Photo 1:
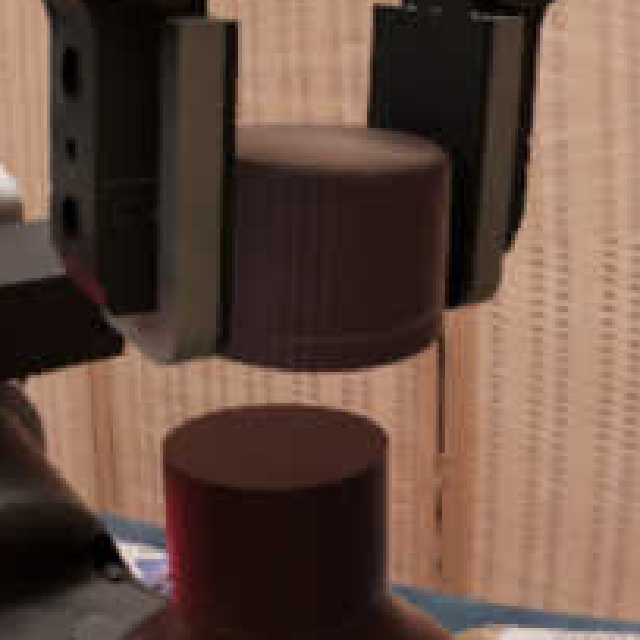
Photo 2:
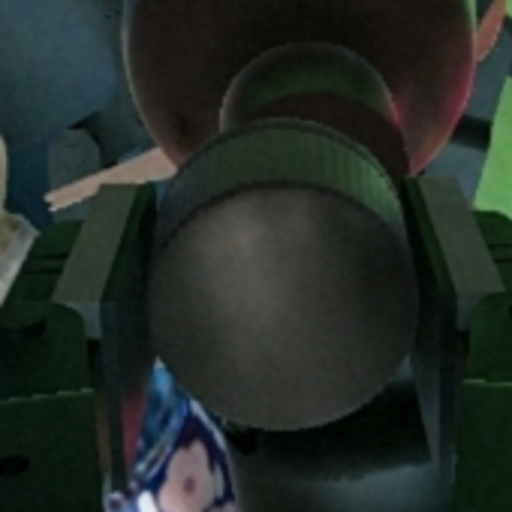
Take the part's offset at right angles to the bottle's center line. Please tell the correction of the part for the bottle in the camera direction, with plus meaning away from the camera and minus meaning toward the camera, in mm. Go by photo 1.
-3.0 mm
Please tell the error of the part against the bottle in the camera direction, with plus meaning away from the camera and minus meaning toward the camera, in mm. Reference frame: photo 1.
+3.0 mm
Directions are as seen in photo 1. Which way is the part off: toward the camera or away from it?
Away from the camera, 3.0 mm.
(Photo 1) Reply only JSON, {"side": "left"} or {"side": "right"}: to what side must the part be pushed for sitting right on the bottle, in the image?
{"side": "left"}
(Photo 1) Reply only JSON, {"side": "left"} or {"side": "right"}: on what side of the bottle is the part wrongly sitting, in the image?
{"side": "right"}
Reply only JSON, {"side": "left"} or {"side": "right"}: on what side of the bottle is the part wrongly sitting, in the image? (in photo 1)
{"side": "right"}
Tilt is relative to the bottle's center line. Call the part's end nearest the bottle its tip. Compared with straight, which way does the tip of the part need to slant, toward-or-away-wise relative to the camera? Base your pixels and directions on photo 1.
Toward the camera
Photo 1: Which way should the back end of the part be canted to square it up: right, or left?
It should be canted left.
